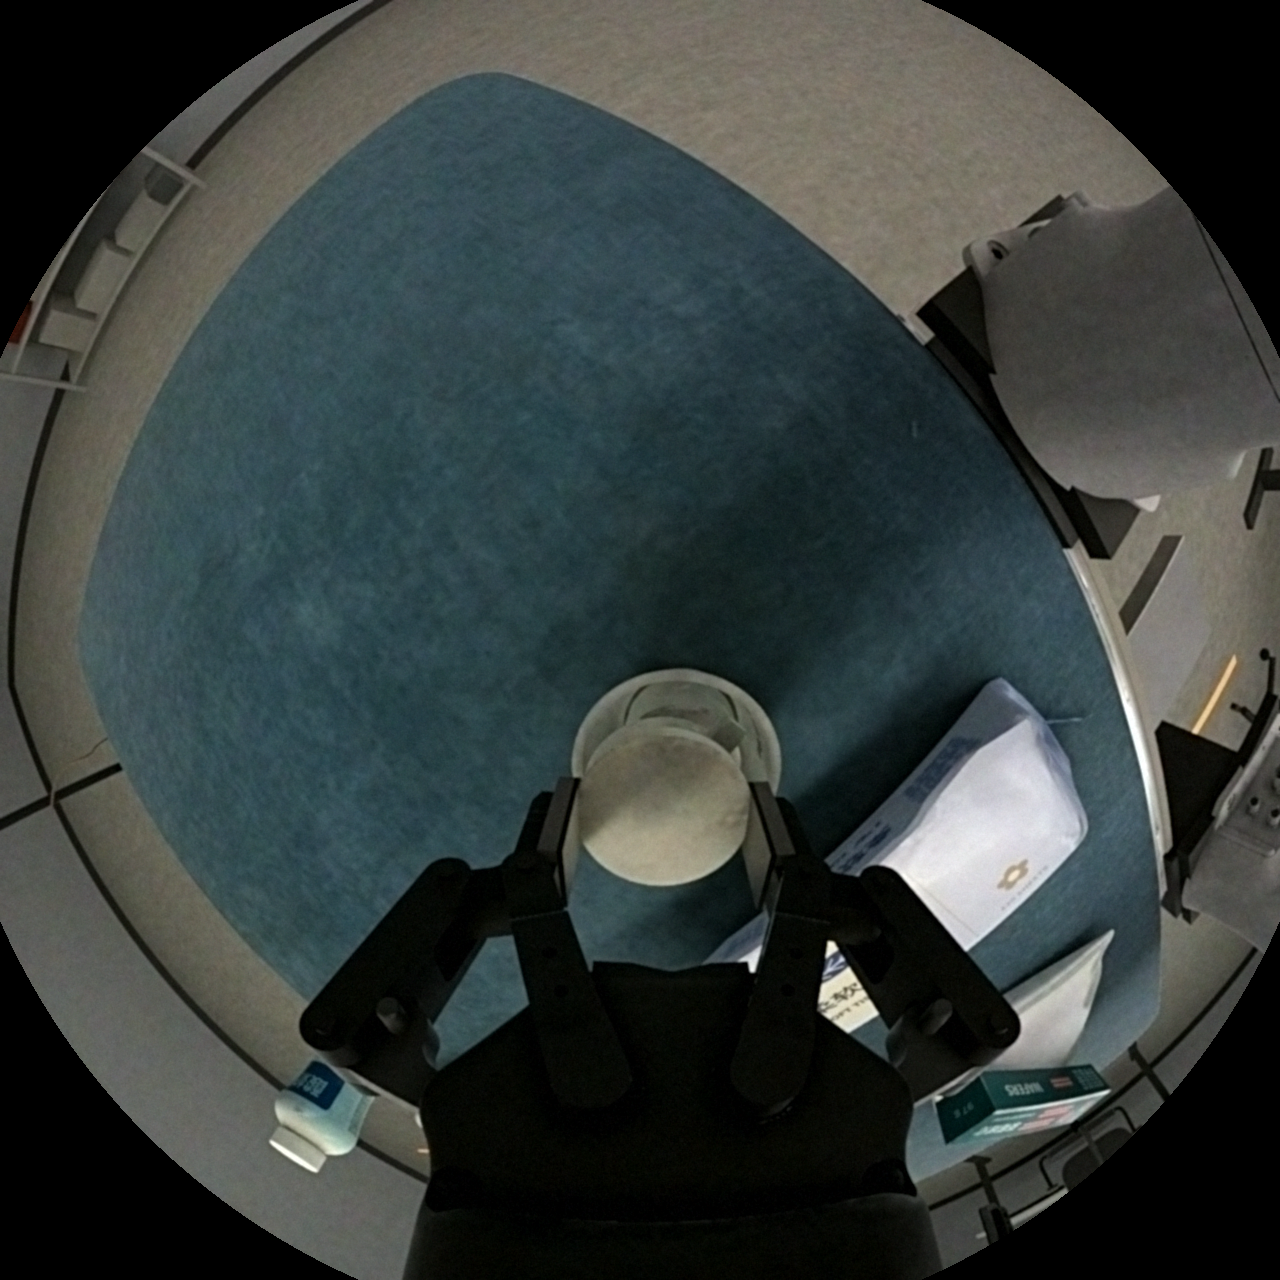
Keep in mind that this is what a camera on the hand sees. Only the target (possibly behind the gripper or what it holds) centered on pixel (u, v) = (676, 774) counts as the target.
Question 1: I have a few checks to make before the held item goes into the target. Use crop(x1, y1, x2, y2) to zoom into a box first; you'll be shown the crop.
crop(420, 620, 800, 1000)
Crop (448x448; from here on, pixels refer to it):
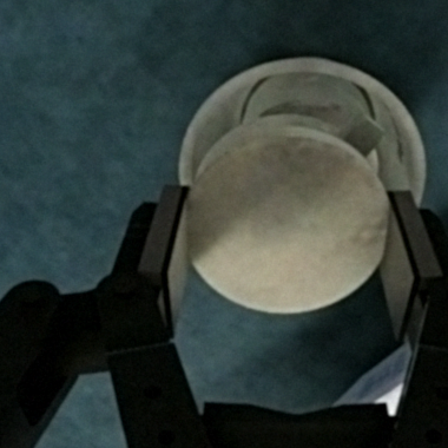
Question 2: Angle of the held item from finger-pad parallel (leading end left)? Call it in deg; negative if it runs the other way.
+0.1
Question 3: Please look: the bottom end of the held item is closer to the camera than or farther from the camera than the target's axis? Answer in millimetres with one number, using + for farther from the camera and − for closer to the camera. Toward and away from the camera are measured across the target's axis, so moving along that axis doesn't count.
+4
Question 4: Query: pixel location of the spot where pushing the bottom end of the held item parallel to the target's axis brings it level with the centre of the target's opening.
(285, 193)
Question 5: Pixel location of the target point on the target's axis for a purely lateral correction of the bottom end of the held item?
(301, 188)
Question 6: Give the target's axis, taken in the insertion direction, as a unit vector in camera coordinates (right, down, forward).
[0.08, -0.15, 0.98]
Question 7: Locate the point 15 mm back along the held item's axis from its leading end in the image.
(286, 225)
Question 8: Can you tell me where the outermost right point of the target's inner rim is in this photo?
(415, 186)
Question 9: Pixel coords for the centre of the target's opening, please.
(301, 182)
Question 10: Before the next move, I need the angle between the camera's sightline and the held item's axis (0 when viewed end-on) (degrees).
27.1°
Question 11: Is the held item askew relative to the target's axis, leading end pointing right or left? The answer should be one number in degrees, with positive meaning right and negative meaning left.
-4.0
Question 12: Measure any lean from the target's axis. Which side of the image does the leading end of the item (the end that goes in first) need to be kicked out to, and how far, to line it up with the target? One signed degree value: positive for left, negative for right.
-4.0°
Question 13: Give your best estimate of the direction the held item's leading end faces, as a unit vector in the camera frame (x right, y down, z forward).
[0.01, -0.16, 0.99]
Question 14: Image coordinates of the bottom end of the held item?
(285, 200)
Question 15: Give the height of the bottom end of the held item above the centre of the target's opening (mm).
5 mm
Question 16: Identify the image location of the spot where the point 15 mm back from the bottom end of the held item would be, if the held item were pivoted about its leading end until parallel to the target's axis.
(282, 225)
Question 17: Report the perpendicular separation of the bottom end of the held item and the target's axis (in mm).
6 mm
